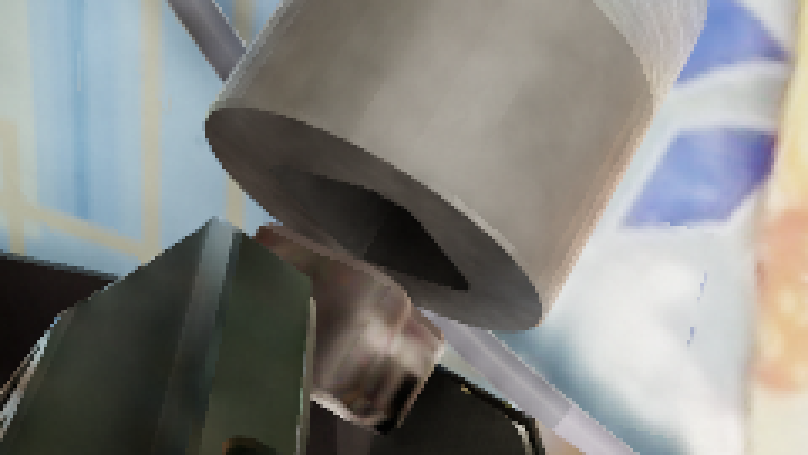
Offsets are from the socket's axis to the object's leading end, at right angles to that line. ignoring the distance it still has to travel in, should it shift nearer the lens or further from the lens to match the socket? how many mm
nearer the lens, 2.4 mm
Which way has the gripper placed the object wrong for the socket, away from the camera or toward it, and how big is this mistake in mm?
Away from the camera, 2.4 mm.
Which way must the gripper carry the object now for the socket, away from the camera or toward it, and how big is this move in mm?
Toward the camera, 2.4 mm.
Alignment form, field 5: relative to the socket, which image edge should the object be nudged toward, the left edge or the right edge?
Left edge
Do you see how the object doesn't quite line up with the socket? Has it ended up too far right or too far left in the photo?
It's ended up too far right.
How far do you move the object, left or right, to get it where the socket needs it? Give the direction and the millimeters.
1.6 mm left
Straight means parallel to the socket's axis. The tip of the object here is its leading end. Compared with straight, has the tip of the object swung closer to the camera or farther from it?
closer
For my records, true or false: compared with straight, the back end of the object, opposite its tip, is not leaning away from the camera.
False
